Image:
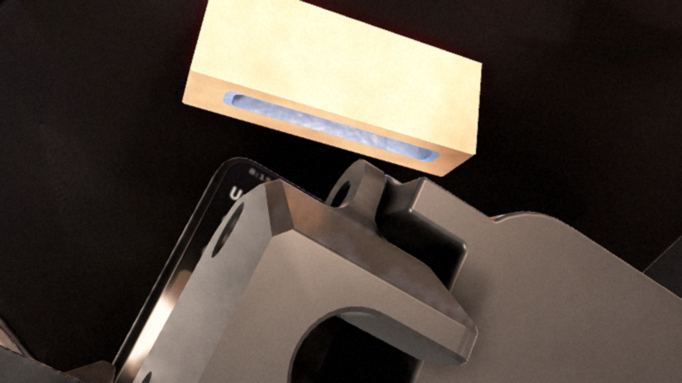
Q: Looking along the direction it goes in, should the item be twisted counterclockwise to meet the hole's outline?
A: Yes.
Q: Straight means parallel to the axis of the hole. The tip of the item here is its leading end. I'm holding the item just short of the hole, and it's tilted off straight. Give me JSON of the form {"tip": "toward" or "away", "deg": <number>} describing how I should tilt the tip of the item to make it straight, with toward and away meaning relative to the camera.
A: {"tip": "toward", "deg": 10.0}
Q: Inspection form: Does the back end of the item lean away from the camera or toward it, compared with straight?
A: The back end leans 10.0° toward the camera.
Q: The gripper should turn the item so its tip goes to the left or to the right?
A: So the tip goes to the left.
